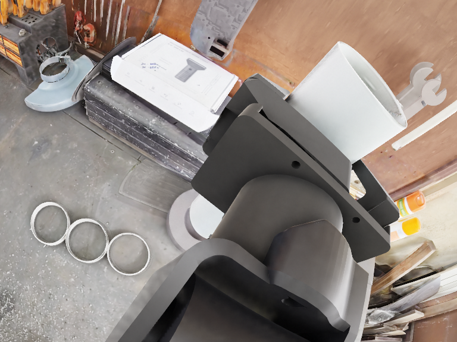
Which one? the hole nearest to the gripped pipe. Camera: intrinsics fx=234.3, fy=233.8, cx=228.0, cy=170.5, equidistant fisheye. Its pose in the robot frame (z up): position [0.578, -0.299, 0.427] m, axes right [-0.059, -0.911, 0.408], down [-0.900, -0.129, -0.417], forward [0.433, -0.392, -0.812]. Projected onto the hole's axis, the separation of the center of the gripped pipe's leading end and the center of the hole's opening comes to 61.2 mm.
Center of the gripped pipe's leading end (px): [211, 216]
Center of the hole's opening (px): [204, 221]
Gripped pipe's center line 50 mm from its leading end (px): [224, 206]
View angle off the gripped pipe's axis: 27.4 degrees
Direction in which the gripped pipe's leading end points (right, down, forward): [-0.43, 0.45, 0.79]
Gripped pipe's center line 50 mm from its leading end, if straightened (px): [223, 207]
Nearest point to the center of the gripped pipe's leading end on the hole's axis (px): [216, 212]
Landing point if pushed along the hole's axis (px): [199, 224]

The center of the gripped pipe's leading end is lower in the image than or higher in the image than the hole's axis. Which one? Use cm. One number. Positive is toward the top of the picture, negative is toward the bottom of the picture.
-0.80

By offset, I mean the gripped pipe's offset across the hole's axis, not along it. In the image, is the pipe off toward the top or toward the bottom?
Bottom

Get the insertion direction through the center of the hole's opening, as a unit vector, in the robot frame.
[0.00, 0.00, -1.00]

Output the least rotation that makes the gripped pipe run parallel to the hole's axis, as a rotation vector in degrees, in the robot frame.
[-1, -2, 0]

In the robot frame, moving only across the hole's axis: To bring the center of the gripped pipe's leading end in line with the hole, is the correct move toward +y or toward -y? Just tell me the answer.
-y

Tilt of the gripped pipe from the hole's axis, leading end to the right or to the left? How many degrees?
Left, 1.2 degrees

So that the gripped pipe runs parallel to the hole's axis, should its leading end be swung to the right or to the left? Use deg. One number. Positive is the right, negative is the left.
1.2

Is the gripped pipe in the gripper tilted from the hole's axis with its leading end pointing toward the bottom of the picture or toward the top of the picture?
Down

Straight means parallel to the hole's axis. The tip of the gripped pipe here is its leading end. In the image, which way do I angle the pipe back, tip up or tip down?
Tip up
